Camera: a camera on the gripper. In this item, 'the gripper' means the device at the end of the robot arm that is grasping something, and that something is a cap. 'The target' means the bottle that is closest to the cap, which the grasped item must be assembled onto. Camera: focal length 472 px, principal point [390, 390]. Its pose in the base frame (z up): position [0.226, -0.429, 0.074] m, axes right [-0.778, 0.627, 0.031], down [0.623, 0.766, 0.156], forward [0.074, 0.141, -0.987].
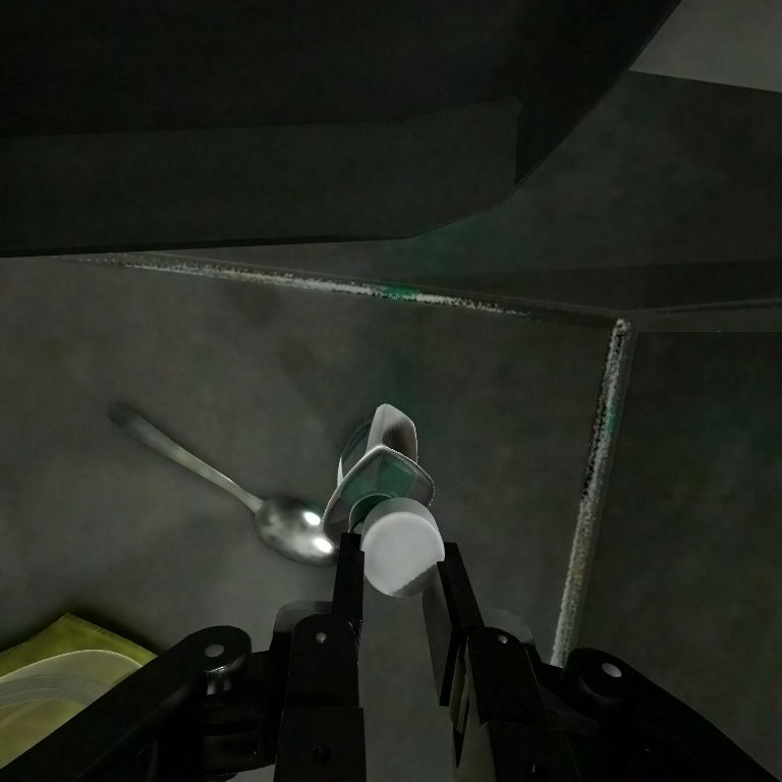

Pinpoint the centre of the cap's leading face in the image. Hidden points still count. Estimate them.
[399, 535]
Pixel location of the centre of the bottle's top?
[378, 542]
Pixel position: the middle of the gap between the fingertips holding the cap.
[396, 564]
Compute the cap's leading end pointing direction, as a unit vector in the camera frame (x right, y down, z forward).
[-0.01, 0.01, 1.00]
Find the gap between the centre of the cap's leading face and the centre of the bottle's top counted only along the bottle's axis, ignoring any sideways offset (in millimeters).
8 mm
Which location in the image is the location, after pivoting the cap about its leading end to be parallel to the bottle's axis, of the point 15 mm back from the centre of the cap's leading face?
[402, 560]
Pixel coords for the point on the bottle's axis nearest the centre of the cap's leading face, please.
[378, 555]
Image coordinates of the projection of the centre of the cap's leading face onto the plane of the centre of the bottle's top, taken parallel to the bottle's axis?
[398, 523]
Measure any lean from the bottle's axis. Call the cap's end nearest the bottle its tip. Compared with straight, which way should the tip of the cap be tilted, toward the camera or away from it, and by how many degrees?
Toward the camera, 10°
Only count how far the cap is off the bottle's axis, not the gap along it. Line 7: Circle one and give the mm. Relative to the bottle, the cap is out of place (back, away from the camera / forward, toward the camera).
Forward, toward the camera, 6 mm
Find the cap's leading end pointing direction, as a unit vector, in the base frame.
[0.09, 0.14, -0.99]
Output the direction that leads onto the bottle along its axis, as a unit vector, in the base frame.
[0.00, 0.00, -1.00]
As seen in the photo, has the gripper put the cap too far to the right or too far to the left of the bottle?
It has put it too far to the right.
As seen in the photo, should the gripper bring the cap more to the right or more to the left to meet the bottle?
It should bring it more to the left.
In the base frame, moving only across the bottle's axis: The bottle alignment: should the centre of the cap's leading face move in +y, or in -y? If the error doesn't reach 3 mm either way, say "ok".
ok
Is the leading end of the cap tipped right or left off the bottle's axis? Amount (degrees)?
0°
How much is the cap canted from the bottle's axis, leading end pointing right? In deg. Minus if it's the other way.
0
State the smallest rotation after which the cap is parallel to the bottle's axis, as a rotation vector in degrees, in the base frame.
[-8, 5, 0]
